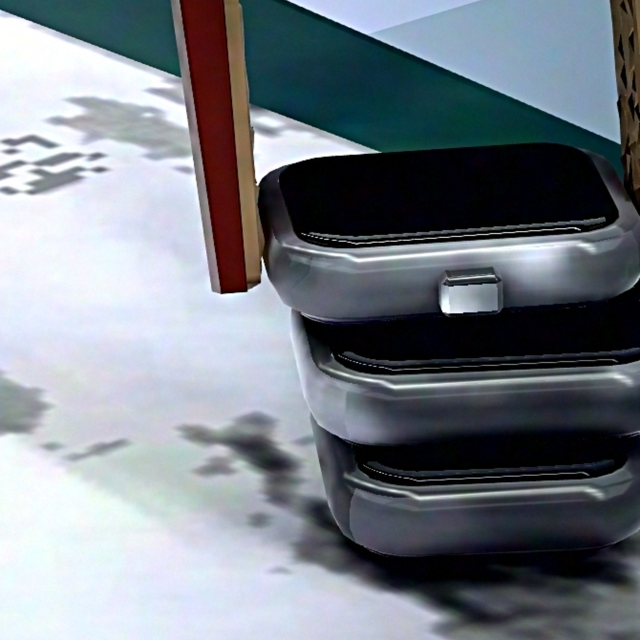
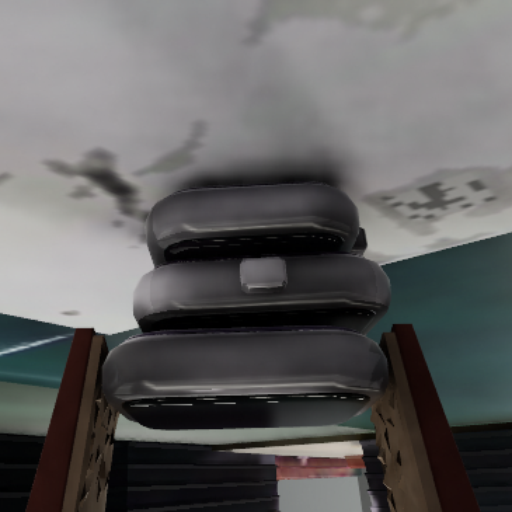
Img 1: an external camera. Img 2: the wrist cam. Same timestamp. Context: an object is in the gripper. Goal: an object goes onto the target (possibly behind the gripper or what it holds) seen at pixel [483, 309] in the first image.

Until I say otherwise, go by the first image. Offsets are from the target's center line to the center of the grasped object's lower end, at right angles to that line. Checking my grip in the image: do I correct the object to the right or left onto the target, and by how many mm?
Right, 4.8 mm
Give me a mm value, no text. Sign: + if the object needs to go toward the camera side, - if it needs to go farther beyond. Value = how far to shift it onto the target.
4.2
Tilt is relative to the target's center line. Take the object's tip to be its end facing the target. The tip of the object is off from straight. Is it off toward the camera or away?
toward
